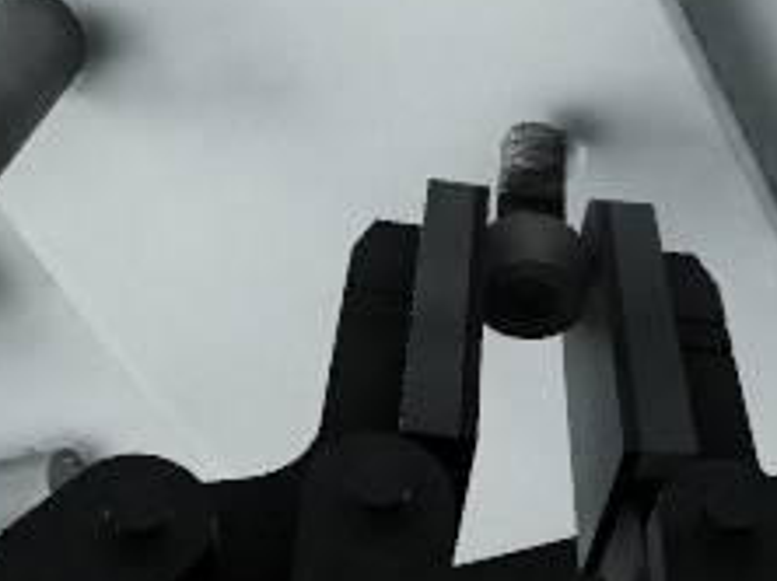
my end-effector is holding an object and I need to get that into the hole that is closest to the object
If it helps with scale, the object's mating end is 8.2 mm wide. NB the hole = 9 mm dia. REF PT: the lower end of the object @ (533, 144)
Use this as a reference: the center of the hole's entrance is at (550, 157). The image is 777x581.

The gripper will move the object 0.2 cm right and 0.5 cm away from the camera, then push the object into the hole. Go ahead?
Not yet. Tilt the object's back end 5° towards the camera, pivoting on its leading end. Then make that move, and push it straight in.
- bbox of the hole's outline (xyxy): [516, 128, 584, 184]
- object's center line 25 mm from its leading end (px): (529, 281)
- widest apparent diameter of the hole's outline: 68 px
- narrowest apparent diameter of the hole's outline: 56 px
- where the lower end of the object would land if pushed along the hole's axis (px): (534, 125)
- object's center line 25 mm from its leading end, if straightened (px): (523, 267)
